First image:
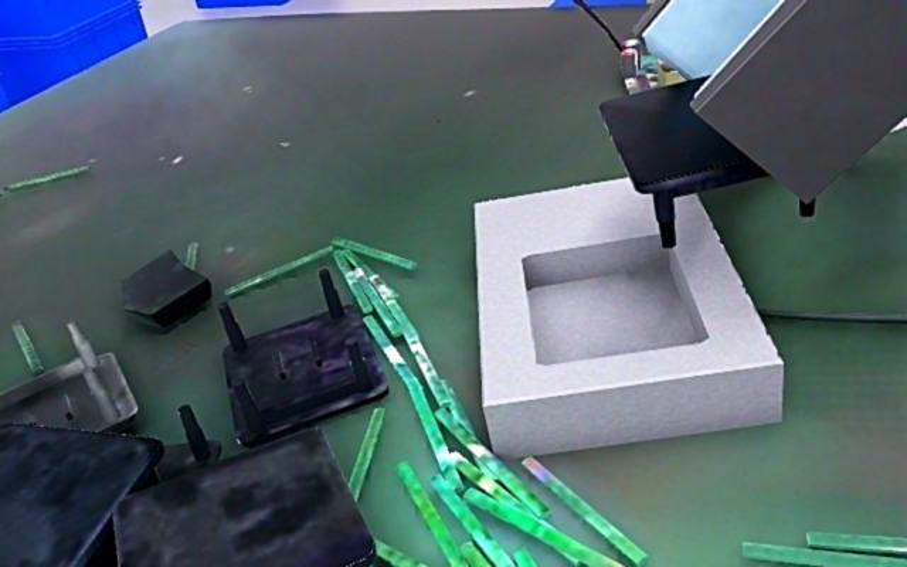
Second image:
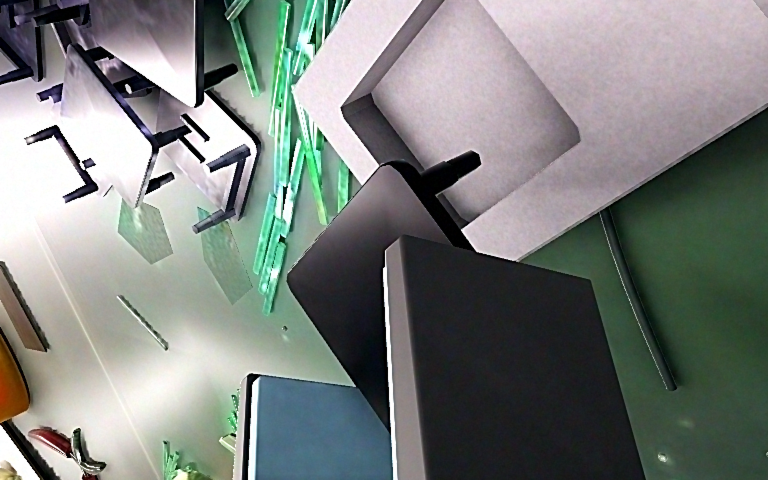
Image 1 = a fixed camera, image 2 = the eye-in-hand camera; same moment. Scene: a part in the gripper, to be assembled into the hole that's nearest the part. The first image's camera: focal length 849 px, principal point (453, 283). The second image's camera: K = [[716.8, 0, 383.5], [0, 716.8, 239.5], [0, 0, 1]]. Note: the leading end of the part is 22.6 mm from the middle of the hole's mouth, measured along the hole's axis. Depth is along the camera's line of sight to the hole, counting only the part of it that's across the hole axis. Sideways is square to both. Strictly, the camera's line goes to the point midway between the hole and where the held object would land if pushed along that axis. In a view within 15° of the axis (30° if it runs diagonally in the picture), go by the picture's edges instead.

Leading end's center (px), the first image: (712, 189)
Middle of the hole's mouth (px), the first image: (606, 294)
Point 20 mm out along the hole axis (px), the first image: (598, 222)
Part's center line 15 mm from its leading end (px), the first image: (707, 128)
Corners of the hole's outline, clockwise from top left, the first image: (521, 256), (667, 232), (712, 341), (534, 367)
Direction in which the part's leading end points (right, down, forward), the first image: [0.25, 0.81, 0.54]
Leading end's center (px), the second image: (465, 278)
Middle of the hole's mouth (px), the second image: (444, 122)
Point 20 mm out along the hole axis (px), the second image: (379, 160)
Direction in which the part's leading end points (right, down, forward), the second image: [0.68, -0.40, 0.62]
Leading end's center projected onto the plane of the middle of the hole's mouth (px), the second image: (531, 223)
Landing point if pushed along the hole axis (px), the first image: (714, 272)

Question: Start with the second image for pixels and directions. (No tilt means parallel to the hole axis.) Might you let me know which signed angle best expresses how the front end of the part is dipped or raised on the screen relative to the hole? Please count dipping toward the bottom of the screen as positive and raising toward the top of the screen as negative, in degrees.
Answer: +3°

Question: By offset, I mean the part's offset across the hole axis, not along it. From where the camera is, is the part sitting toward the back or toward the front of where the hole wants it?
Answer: front

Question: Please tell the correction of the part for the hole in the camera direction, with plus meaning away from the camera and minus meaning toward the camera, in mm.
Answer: +3.4 mm

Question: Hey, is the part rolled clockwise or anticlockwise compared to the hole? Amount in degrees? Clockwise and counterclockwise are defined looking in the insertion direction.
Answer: Anticlockwise, 2°

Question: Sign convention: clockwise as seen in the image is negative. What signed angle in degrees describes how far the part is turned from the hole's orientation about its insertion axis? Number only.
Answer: 2
